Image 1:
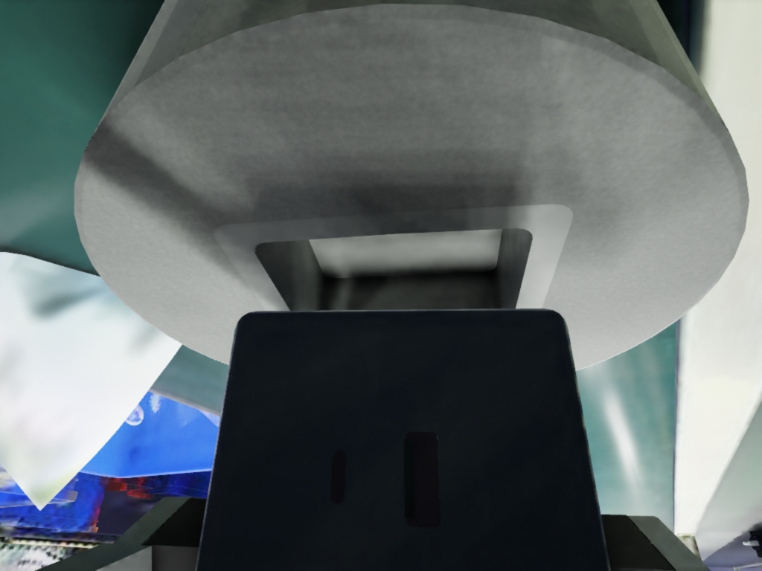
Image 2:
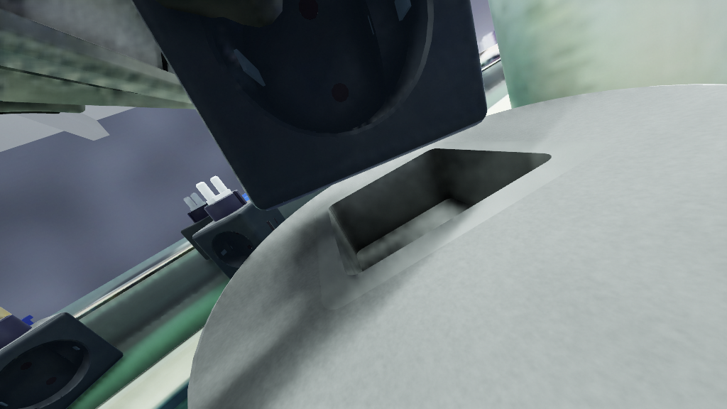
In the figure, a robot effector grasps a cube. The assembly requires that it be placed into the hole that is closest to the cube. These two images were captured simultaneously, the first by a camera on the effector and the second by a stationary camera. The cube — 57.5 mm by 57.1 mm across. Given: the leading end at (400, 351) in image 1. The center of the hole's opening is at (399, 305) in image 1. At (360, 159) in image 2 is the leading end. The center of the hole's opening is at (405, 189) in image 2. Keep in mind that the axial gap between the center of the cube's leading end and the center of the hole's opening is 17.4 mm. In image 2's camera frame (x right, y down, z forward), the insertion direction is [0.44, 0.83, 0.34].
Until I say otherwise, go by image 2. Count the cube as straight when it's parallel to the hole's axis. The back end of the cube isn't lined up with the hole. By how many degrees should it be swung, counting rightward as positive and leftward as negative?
-6°
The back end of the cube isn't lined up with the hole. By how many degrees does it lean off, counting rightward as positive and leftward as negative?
+6°
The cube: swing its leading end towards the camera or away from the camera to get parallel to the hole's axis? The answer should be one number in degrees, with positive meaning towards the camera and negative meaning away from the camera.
-1
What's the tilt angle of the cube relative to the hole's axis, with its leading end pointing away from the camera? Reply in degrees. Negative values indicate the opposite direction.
-1
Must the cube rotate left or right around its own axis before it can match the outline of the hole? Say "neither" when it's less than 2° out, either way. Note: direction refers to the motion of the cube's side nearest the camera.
right
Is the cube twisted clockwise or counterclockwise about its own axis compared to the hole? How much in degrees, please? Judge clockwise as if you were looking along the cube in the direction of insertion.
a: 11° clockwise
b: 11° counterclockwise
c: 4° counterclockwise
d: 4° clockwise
d
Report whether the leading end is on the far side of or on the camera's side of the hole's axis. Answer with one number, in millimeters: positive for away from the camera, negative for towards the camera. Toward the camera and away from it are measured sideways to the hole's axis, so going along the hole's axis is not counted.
-1.0
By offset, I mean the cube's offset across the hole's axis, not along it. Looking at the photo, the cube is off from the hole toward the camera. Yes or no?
Yes
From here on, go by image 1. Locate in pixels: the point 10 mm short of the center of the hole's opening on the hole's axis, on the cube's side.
(399, 340)
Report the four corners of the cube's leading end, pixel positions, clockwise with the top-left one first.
(242, 304), (559, 301), (501, 382), (305, 382)
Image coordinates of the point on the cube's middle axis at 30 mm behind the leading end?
(401, 498)
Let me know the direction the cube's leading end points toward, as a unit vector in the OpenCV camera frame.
[0.01, -0.90, 0.44]
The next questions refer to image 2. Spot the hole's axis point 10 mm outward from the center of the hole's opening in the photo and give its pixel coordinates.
(394, 165)
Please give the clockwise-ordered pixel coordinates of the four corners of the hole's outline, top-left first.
(326, 207), (432, 148), (559, 154), (346, 281)
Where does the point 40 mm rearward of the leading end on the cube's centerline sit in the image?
(309, 24)
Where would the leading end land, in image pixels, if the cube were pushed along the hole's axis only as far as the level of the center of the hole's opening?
(382, 201)
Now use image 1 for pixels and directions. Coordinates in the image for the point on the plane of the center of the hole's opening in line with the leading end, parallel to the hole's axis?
(401, 286)
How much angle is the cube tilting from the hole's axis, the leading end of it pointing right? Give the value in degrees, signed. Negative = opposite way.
-1
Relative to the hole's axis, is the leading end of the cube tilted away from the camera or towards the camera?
towards
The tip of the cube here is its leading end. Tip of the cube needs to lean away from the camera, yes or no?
Yes
